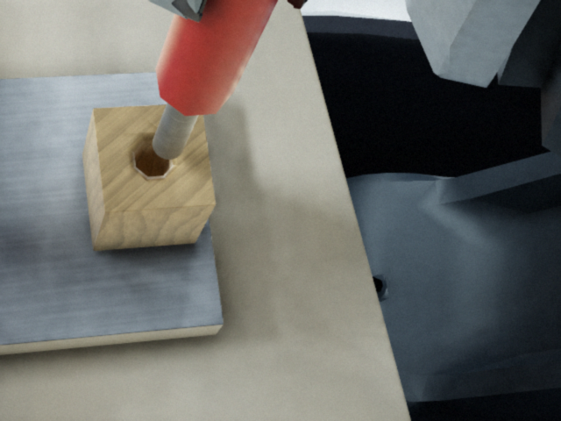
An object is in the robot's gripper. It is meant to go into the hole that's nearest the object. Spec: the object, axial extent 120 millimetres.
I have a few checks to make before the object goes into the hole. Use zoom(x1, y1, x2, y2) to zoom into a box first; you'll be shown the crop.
zoom(90, 80, 210, 200)
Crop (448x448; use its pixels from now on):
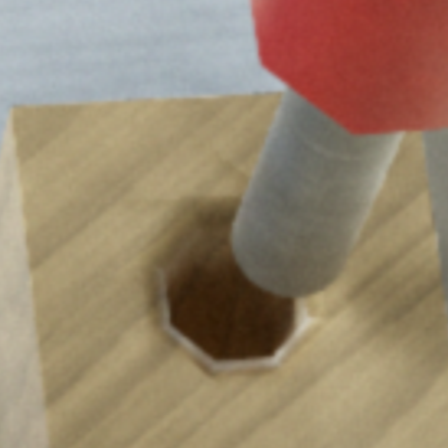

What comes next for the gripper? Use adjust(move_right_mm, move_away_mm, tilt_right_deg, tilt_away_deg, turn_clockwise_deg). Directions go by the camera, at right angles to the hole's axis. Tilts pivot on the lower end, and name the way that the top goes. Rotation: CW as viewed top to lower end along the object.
adjust(-2.3, -1.9, 0, -1, 0)
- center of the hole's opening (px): (239, 284)
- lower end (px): (289, 245)
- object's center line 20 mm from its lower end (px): (335, 133)
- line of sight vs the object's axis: 24 degrees
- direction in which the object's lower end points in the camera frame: [-0.23, 0.34, 0.91]
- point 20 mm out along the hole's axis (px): (278, 180)
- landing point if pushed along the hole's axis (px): (278, 274)
